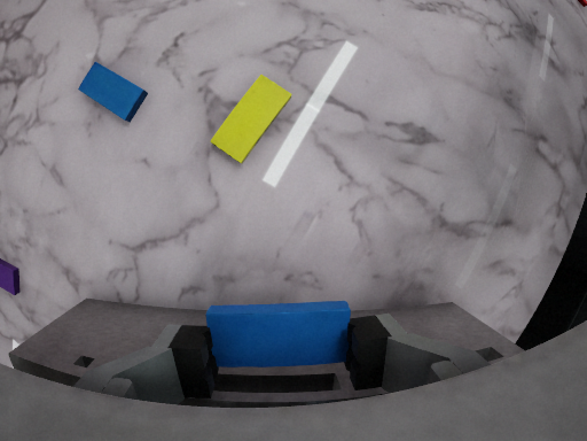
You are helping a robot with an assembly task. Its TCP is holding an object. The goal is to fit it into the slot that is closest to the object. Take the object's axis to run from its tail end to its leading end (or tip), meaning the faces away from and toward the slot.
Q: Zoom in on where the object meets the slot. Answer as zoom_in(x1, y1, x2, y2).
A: zoom_in(190, 181, 450, 441)
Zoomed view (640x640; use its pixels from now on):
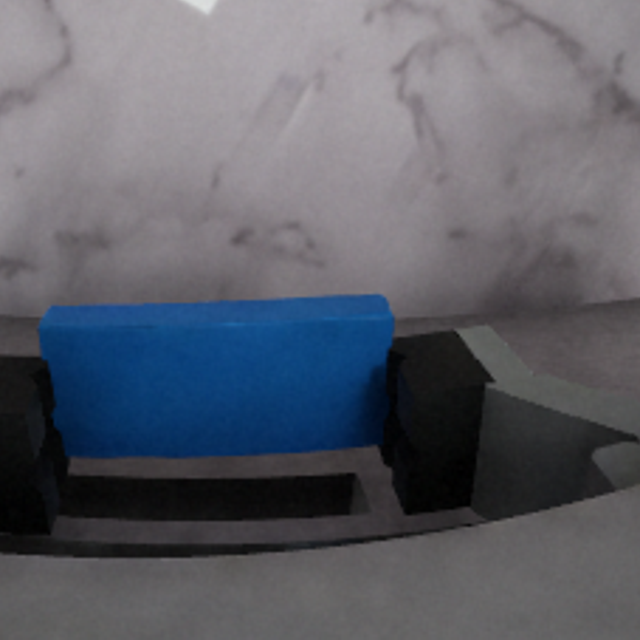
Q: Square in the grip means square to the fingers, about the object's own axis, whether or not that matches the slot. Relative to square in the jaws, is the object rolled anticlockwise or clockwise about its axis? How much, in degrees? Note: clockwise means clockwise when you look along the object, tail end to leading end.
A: 2° clockwise
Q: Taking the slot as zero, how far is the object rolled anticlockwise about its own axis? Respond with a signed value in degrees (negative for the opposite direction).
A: -2
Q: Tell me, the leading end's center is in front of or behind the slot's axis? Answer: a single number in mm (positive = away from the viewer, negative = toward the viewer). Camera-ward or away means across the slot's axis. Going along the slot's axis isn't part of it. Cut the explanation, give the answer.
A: -3.5
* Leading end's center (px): [222, 442]
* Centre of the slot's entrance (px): [206, 498]
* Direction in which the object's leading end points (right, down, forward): [0.03, 0.99, 0.15]
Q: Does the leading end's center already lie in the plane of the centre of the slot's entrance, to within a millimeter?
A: No
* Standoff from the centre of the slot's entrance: 12.9 mm
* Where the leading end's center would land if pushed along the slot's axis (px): [221, 514]
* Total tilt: 4°
